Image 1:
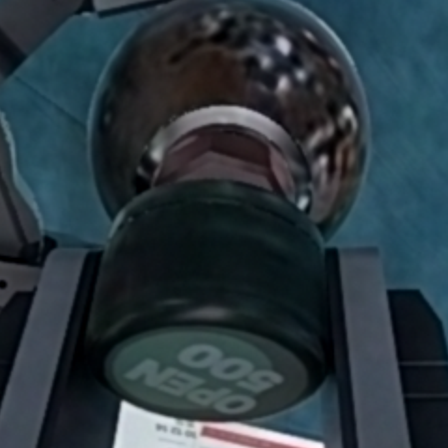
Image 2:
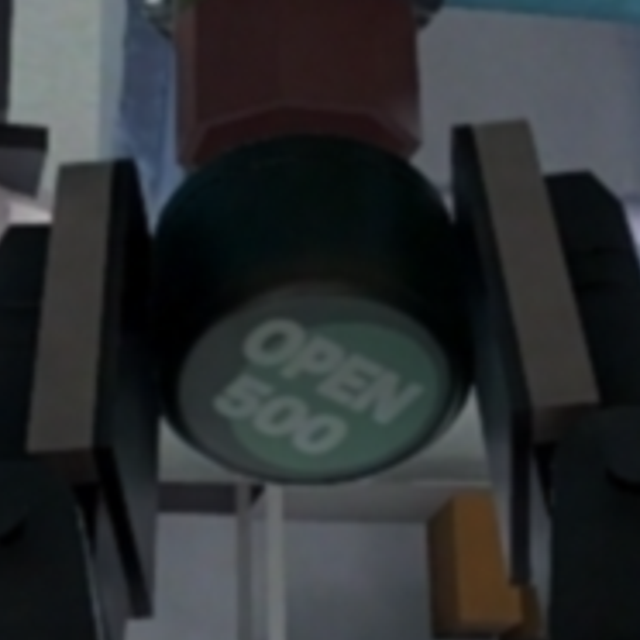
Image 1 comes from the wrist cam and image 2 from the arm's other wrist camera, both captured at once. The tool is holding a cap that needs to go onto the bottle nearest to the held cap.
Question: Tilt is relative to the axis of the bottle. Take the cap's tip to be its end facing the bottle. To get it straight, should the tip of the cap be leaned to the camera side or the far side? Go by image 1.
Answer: Lean it 27° to the far side.

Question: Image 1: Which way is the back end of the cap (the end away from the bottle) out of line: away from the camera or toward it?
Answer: Away from the camera

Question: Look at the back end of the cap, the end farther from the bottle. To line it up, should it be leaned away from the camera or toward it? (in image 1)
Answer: Toward it
